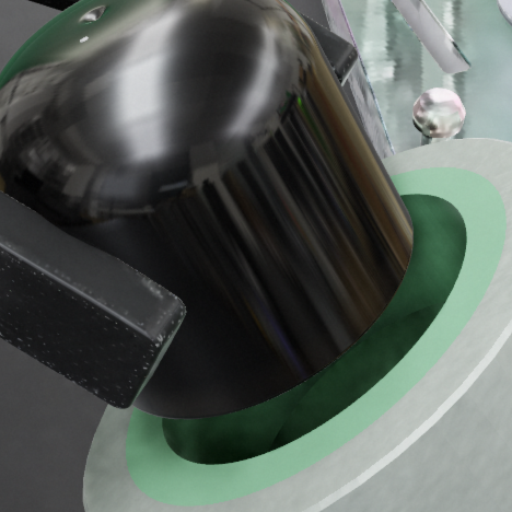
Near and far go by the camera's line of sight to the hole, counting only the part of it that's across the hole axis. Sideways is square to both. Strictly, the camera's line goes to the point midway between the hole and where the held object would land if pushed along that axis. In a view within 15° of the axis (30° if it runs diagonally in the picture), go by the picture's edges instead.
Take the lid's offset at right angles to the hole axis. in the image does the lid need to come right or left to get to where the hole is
right
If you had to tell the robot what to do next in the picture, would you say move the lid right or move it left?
I'd say move it right.
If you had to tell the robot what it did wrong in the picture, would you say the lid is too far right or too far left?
I'd say it's too far left.
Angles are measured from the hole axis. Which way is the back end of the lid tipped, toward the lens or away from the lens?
Toward the lens
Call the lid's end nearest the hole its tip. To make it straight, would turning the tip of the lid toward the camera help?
Yes
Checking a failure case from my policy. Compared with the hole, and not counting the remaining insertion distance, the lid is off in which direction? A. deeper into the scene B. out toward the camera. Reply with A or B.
A
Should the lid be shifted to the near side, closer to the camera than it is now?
Yes
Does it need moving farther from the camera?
No.
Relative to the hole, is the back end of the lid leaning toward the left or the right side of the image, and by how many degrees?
Toward the right side, 6 degrees
